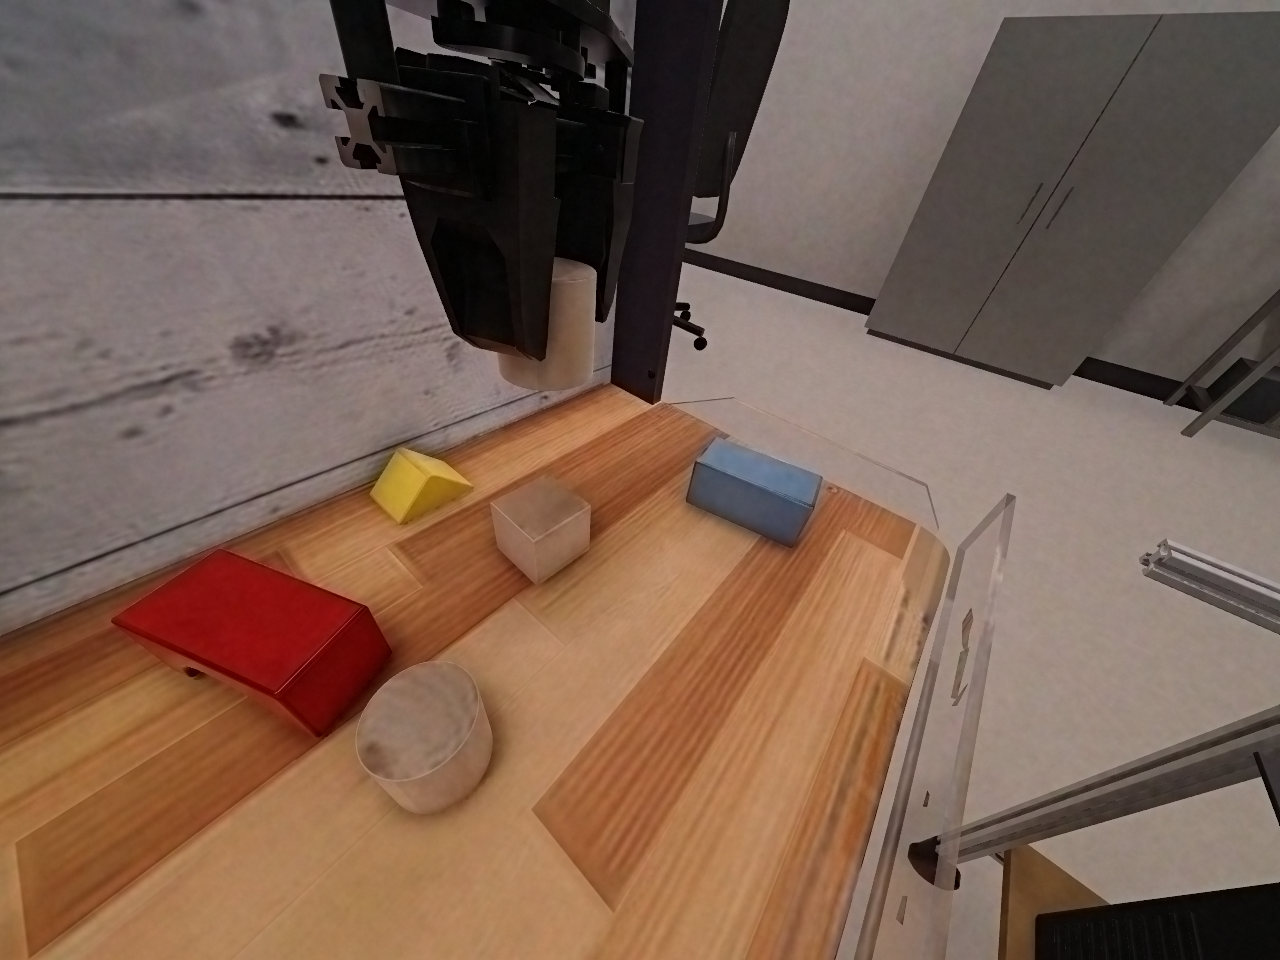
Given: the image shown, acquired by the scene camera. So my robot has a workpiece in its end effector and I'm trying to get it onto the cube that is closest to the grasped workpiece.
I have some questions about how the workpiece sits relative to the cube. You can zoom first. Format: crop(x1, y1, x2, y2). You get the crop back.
crop(320, 290, 670, 640)
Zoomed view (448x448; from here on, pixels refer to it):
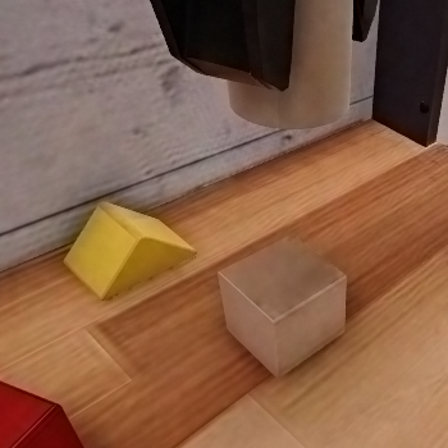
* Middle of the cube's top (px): (282, 272)
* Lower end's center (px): (290, 102)
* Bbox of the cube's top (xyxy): [215, 232, 348, 321]
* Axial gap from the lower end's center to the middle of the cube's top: 61 mm
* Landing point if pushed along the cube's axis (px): (297, 279)

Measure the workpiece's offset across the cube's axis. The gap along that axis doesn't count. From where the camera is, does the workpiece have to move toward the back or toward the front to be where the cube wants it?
back

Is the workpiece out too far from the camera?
No

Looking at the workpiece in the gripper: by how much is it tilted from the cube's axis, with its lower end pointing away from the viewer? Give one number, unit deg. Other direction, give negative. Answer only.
-1
